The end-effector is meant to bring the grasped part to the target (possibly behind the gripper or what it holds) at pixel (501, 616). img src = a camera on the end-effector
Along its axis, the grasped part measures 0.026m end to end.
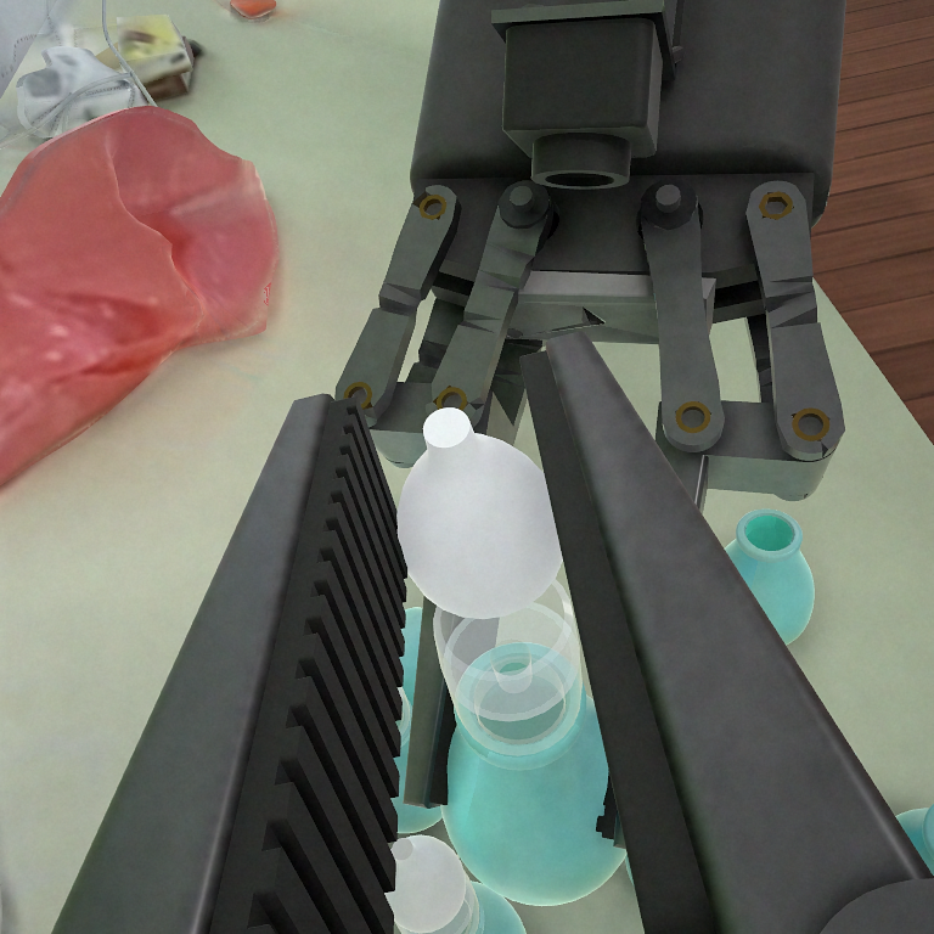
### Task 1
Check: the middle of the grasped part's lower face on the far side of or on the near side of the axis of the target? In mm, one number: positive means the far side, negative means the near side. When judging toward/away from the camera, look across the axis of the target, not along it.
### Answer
-0.4

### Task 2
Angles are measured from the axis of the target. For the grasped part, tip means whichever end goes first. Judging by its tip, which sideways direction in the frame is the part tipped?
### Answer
Right

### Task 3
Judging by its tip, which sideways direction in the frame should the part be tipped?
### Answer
Left

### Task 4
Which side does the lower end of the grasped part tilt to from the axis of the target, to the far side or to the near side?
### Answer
Far side
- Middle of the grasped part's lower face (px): (485,543)
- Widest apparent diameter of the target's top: 141 px
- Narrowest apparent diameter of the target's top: 119 px
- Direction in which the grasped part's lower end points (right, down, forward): [0.16, 0.50, 0.85]
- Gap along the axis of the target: 16.9 mm
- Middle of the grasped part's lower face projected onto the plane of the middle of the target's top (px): (502,619)
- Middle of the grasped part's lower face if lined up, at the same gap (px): (484,540)
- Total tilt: 12°
